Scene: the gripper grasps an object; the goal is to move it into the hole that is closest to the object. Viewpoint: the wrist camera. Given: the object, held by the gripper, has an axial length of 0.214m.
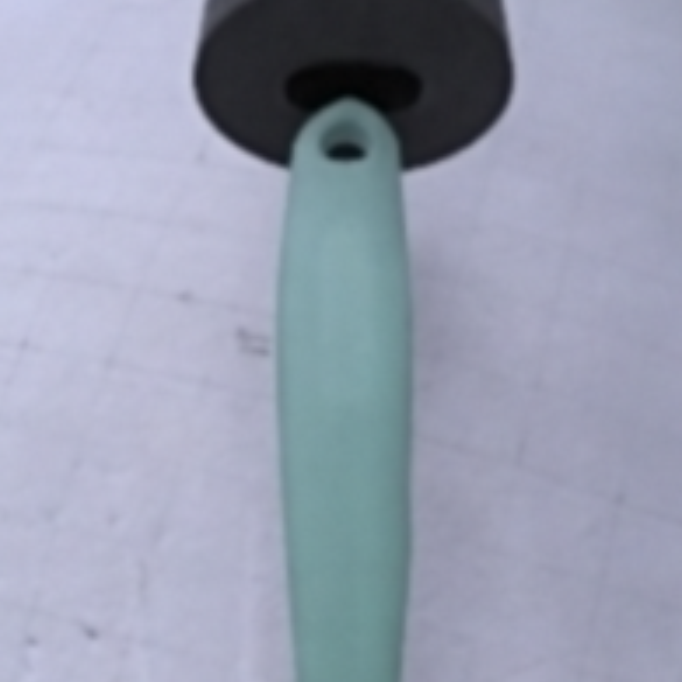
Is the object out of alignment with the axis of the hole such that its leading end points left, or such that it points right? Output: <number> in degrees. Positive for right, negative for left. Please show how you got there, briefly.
Leading end at (348, 109)
50 mm back along its center line: (349, 434)
If it were straight, that would be at (346, 421)
The difference has a component of 2.6 px right
At about 8.07 px/mm, that's 2.6 / 8.07 = 0.3 mm
Its rear end leans asin(0.3 / 50) = 0° that way
Answer: 0
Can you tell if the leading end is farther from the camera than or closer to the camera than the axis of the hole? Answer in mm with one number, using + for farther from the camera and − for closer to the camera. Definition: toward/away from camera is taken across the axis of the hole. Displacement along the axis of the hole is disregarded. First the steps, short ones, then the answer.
Leading end at (348, 109), hole at (353, 89)
Gap along the axis ≈ 4.1 mm
Pushed straight in, it lands at (348, 90)
Its miss has a component of 1.2 px farther from the camera
Scale that way ≈ 4.36 px/mm
Offset = 1.2 / 4.36 = 0.3 mm
Answer: +0.3
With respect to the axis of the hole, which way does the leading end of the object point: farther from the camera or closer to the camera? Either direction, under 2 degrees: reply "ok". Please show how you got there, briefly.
If it were straight, the object would be seen about 48° from end-on
It's seen about 54° from end-on
Its rear end leans 54 - 48 = 6° farther from the camera, so its leading end points closer to the camera
Answer: closer
